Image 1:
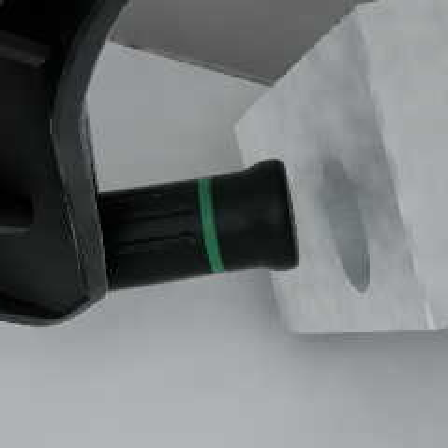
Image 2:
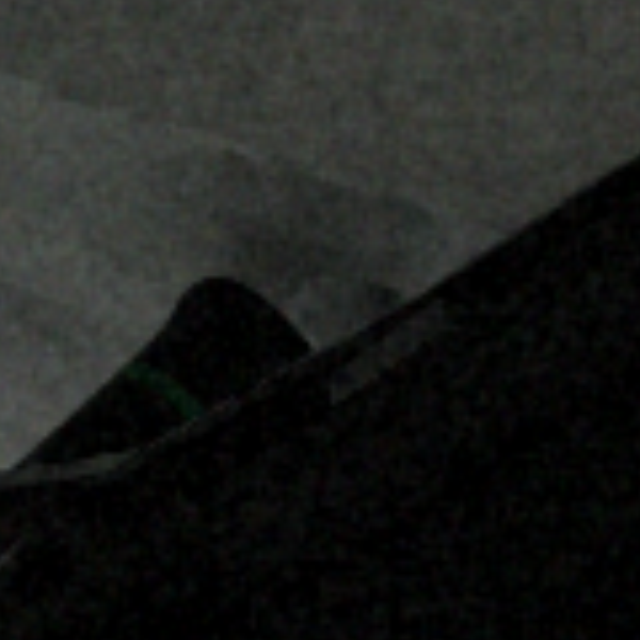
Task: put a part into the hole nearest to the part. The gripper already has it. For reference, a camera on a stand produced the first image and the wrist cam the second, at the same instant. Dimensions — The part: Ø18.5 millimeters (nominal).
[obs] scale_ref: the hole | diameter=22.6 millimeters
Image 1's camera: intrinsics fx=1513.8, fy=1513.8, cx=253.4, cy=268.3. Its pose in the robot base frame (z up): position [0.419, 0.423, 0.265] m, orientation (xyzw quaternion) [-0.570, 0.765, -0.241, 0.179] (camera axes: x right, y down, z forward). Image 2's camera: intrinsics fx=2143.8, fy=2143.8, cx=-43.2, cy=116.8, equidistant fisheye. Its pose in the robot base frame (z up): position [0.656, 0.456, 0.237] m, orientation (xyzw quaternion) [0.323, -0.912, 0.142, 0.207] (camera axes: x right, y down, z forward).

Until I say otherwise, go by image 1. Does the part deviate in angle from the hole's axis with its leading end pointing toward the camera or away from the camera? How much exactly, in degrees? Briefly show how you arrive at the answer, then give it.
If it were straight, the part would be seen about 79° from end-on
It's seen about 92° from end-on
Its back end leans 92 - 79 = 13° away from the camera, so its leading end points toward the camera
=> Toward, 13 deg
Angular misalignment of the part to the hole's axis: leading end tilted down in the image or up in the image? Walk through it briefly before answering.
Leading end at (293, 212)
30 mm back along its center line: (113, 240)
If it were straight, that would be at (115, 255)
The difference has a component of 14.5 px up in the image
At about 6.16 px/mm, that's 14.5 / 6.16 = 2.4 mm
Its back end leans asin(2.4 / 30) = 5° that way, so its leading end points down in the image
=> Down
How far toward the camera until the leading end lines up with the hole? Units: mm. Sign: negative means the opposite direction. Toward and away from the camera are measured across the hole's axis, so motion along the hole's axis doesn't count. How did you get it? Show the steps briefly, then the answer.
Image 1: leading end at (293, 212), hole at (345, 223)
Image 2: leading end at (271, 339), hole at (396, 347)
Let g be the gap along the axis, d the offset away from image 1's camera, and s the offset downward in image 1
s ≈ -3.7 mm
In image 1 it looks 7.8 mm out along the axis: 0.97 g + 0.23 d = 7.8
In image 2 it looks -11.1 mm across the axis (right is positive): -0.93 d + 0.38 s = -11.1
Solving: g = 5.6 mm, d = 10.4 mm
=> +10.4
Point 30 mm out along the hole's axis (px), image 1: (161, 268)
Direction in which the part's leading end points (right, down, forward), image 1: [0.99, -0.15, -0.07]
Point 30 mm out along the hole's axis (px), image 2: (249, 602)
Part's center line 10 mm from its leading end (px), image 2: (201, 407)
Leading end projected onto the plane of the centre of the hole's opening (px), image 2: (298, 294)
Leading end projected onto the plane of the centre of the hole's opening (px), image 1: (326, 204)
